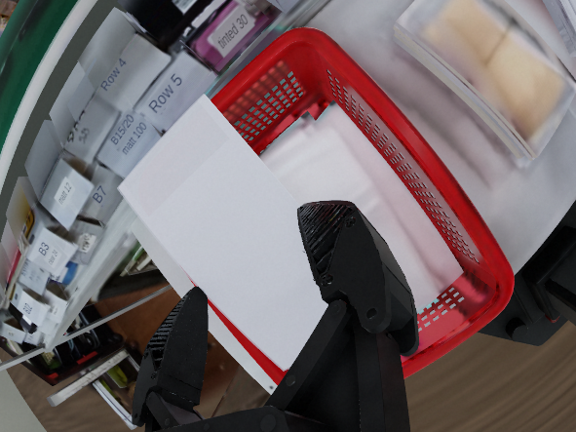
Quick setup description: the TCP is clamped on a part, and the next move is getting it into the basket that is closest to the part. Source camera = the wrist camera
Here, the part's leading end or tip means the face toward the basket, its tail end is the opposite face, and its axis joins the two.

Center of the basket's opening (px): (317, 245)
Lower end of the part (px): (247, 253)
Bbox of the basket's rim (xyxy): [146, 34, 508, 408]
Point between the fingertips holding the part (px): (248, 242)
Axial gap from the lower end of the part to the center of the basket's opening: 18.8 mm
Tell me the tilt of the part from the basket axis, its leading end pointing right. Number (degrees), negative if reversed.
-8
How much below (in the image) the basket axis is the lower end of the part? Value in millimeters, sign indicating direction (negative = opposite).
3.4
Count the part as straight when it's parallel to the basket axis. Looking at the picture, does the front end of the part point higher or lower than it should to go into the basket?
higher
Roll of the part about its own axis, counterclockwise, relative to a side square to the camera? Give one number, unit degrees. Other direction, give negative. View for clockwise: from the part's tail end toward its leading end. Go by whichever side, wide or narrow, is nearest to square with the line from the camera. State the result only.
-20
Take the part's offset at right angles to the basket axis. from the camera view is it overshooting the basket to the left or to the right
to the left
